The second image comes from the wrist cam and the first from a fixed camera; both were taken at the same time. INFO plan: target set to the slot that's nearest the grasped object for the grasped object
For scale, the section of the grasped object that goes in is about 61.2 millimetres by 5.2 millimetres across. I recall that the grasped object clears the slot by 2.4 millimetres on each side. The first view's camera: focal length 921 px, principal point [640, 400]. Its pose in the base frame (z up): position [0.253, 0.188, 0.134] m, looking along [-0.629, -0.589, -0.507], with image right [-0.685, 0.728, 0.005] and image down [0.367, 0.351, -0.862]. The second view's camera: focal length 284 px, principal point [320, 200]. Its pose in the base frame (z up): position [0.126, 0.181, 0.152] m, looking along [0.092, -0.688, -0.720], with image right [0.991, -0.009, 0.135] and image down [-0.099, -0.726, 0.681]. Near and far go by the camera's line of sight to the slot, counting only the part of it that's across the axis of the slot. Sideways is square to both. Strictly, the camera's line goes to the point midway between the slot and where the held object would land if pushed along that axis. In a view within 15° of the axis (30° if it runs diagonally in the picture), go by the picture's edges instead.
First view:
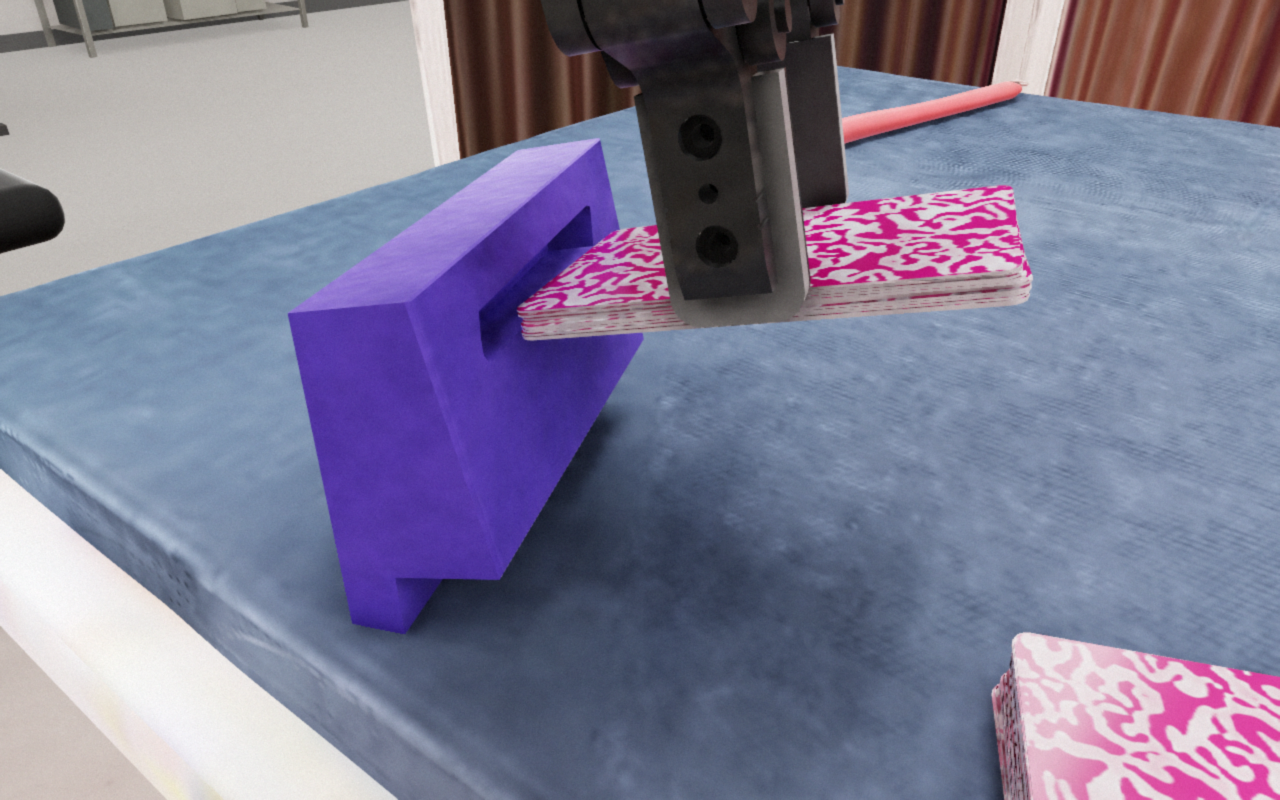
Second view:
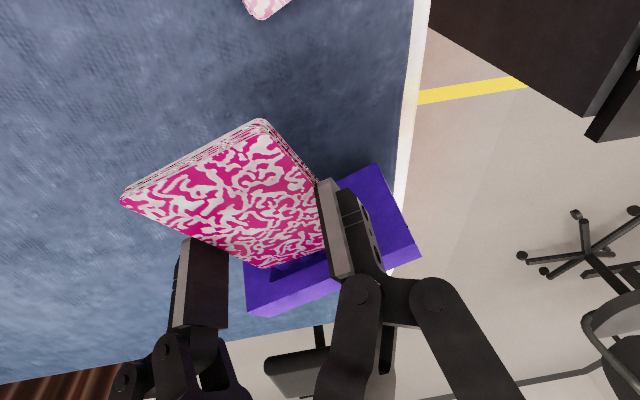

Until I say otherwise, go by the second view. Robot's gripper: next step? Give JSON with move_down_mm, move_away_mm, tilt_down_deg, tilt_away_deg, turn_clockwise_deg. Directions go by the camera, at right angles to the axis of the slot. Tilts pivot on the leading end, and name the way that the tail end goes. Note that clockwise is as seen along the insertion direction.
{"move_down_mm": 0.0, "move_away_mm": -2.9, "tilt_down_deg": 0, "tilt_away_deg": 1, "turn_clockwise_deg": -4}
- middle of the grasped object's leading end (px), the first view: [566, 278]
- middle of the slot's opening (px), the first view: [544, 273]
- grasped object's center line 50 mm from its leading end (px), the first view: [804, 254]
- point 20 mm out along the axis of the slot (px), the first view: [634, 264]
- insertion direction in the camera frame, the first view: [-0.94, 0.05, 0.33]
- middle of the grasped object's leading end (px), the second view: [310, 250]
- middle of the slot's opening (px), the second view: [317, 254]
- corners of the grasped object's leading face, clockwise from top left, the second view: [268, 261], [356, 228], [358, 237], [268, 269]
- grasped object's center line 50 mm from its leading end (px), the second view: [256, 213]
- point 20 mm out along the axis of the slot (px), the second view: [300, 242]
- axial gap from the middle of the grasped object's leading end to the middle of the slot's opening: 3.9 mm
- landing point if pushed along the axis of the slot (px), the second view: [313, 252]
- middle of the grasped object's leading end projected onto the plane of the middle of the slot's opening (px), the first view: [550, 280]

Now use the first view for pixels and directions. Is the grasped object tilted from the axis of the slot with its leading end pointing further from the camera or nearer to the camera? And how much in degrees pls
further, 1°
